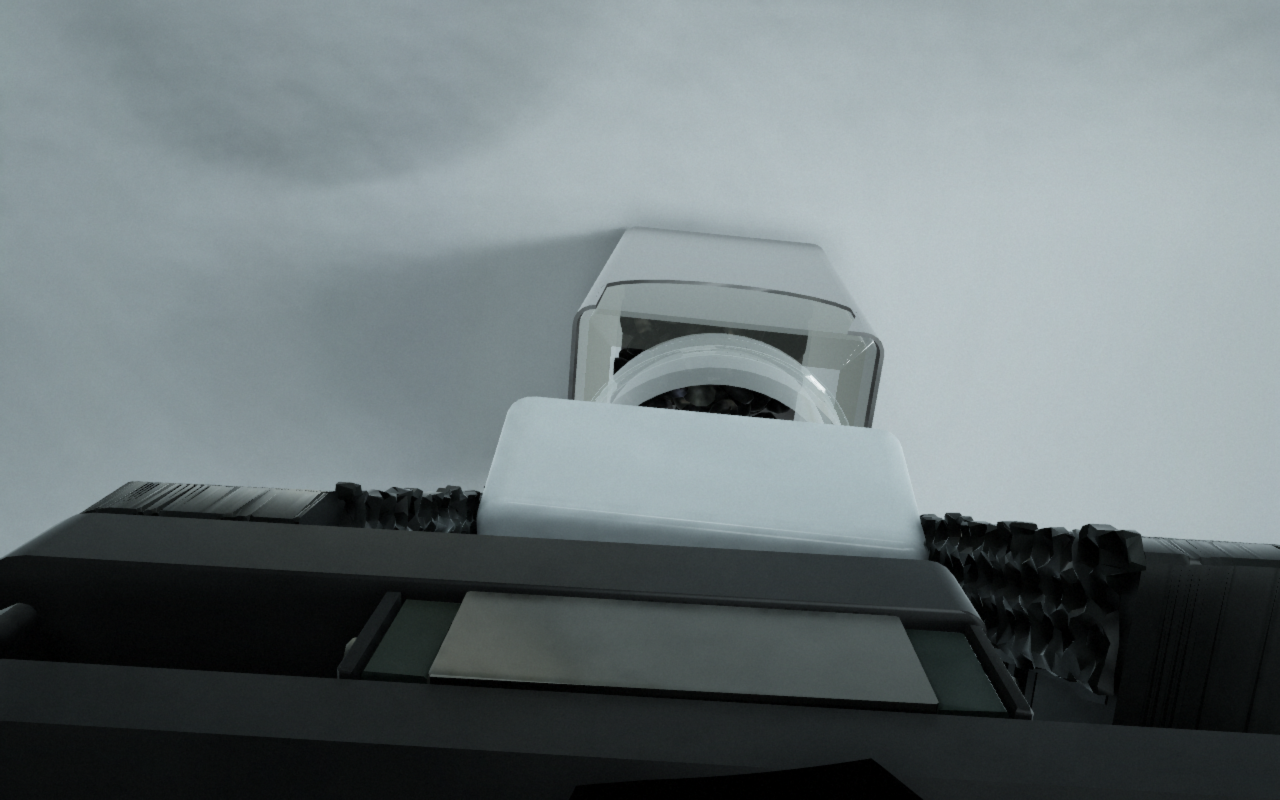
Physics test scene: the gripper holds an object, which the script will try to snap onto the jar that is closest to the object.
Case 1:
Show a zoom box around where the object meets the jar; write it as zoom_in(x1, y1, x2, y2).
zoom_in(450, 170, 1020, 740)
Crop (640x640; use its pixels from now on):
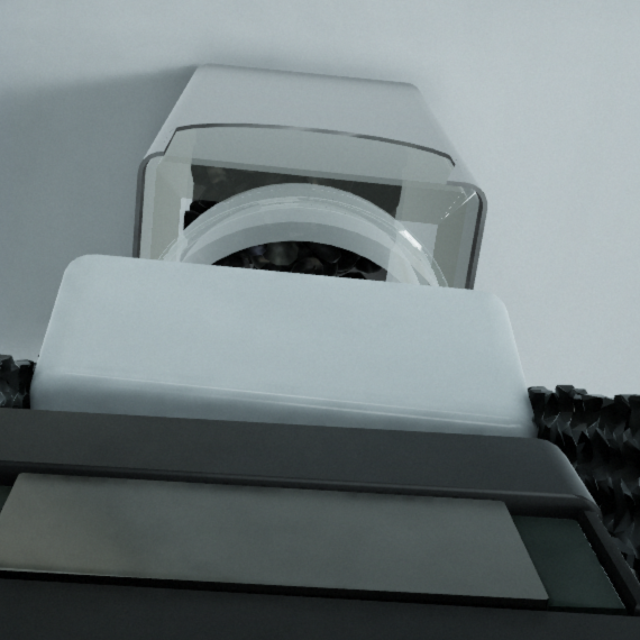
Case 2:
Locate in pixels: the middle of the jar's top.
[294, 380]
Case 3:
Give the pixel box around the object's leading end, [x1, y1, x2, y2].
[63, 249, 514, 581]
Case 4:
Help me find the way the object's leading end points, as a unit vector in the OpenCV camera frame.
[0.06, -0.58, 0.81]
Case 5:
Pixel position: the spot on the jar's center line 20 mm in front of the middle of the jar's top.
[293, 441]
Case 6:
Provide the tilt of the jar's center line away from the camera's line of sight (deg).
25
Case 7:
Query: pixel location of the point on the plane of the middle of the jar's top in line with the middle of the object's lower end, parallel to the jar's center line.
[268, 397]
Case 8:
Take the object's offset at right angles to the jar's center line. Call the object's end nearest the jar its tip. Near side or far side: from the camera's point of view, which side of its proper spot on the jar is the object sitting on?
Far side
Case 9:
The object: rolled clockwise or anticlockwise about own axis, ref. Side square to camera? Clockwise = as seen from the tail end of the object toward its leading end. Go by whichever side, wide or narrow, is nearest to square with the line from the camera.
clockwise
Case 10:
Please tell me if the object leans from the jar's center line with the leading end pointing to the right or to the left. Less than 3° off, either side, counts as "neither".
neither
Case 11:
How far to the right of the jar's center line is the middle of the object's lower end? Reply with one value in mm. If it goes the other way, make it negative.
-4.0
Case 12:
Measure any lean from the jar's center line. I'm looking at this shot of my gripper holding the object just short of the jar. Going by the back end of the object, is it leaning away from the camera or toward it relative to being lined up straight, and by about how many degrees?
Away from the camera, 17°
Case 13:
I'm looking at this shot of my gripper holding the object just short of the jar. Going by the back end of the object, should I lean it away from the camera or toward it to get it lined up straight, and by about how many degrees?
Toward the camera, 17°
